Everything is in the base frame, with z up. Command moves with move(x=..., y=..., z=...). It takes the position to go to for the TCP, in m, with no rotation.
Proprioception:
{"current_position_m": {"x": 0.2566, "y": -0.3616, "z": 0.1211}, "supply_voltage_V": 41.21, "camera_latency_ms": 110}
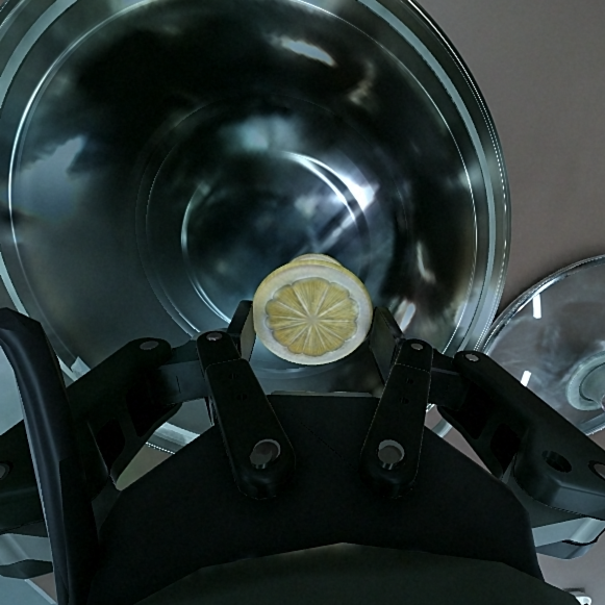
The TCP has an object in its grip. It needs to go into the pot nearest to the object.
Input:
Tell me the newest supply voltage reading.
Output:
41.21 V
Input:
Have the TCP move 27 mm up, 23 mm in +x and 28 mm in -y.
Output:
move(x=0.2796, y=-0.3896, z=0.1481)
